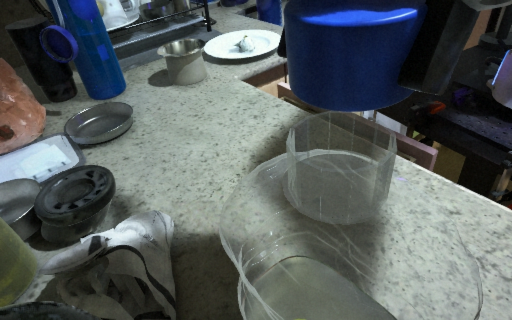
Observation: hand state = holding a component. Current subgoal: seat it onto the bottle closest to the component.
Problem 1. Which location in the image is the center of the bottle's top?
(340, 137)

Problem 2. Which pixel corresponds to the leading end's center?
(351, 80)

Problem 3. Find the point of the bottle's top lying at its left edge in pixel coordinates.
(286, 135)

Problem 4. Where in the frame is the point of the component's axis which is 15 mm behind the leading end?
(353, 36)

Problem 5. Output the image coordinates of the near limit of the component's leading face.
(349, 114)

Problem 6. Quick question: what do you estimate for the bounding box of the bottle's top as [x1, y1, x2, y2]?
[287, 110, 396, 172]

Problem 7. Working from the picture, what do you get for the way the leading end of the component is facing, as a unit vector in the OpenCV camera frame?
[0.14, 0.76, 0.64]

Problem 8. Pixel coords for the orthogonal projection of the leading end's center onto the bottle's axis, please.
(342, 99)

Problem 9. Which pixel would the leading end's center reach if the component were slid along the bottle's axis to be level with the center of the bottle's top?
(348, 117)

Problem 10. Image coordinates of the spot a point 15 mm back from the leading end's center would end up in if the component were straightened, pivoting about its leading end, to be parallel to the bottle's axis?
(354, 35)

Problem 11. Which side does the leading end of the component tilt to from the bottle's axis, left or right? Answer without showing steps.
Right

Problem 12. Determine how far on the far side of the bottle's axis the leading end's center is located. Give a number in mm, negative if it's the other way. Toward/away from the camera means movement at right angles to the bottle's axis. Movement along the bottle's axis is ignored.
13.5

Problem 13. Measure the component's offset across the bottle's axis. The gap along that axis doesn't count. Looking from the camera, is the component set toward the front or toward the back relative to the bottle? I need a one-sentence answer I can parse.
It is set toward the back.

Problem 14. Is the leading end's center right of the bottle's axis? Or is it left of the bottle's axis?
Right

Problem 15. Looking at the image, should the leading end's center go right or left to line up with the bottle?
Left

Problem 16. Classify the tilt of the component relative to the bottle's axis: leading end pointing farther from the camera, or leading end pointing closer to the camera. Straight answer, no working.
Farther

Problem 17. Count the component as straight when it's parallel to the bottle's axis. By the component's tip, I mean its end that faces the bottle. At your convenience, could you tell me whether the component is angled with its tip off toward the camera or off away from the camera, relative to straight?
Away

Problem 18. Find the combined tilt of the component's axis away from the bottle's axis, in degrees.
3
